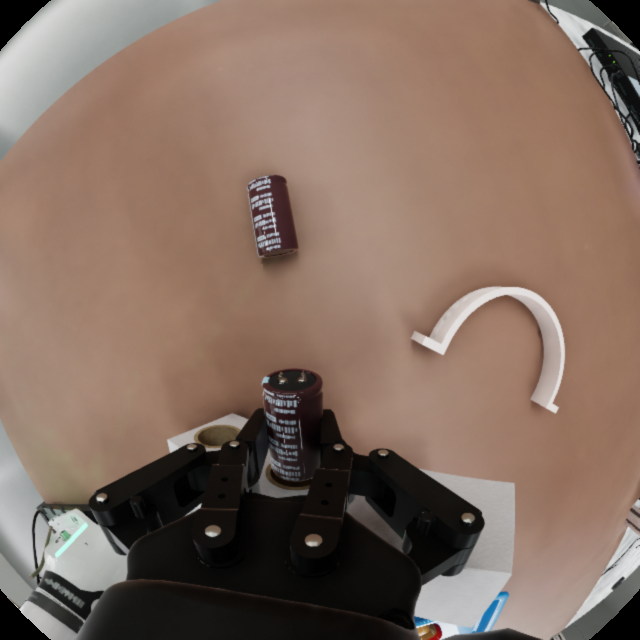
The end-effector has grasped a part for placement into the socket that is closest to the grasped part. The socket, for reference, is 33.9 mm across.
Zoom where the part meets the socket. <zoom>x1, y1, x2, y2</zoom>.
<zoom>170, 320, 390, 540</zoom>
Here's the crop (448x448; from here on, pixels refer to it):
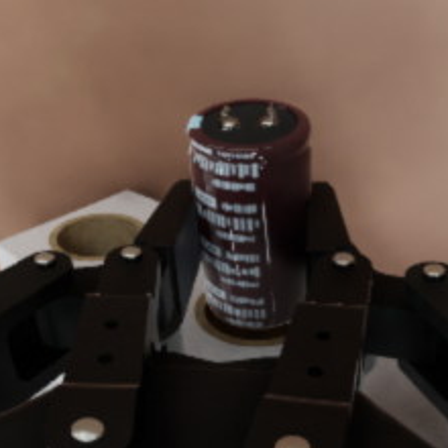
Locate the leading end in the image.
[258, 294]
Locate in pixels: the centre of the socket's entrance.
[258, 307]
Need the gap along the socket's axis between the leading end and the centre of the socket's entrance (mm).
5
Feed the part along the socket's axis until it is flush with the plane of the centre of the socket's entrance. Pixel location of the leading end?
[259, 307]
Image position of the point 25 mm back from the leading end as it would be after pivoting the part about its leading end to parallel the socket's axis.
[255, 225]
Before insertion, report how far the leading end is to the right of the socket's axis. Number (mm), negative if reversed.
0
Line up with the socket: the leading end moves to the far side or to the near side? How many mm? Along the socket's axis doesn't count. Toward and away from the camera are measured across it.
0 mm
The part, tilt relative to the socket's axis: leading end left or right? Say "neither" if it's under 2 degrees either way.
neither
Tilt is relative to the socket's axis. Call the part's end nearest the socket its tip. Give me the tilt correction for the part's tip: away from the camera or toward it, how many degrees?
Toward the camera, 7.7°
